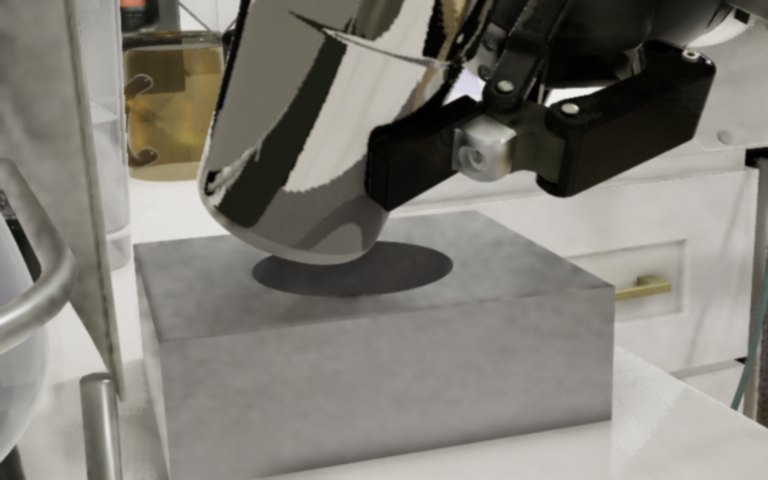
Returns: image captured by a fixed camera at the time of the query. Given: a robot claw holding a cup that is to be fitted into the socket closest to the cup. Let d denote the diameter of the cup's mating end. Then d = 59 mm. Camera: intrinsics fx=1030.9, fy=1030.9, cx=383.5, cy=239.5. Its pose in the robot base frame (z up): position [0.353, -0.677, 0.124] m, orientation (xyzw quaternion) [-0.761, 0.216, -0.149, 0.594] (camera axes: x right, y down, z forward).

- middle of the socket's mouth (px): (352, 266)
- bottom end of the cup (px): (283, 219)
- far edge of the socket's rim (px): (348, 241)
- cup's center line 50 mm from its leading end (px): (338, 72)
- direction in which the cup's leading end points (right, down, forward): [-0.36, 0.83, 0.42]
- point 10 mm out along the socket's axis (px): (351, 233)
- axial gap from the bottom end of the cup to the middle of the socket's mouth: 11.8 mm
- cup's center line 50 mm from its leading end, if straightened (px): (273, 54)
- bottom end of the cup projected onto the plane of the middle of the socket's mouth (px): (285, 256)

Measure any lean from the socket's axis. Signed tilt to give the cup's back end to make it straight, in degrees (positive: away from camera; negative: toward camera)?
+14°

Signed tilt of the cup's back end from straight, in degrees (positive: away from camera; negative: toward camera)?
-14°

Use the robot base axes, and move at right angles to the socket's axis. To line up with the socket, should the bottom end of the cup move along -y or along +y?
-y

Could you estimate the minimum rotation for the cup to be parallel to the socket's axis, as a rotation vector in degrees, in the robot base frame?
[-22, -14, 0]

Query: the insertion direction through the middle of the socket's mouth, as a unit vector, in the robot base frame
[0.00, 0.00, -1.00]

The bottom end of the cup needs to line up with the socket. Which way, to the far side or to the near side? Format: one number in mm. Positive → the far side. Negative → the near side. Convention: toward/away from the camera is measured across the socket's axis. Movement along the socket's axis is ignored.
-14.6
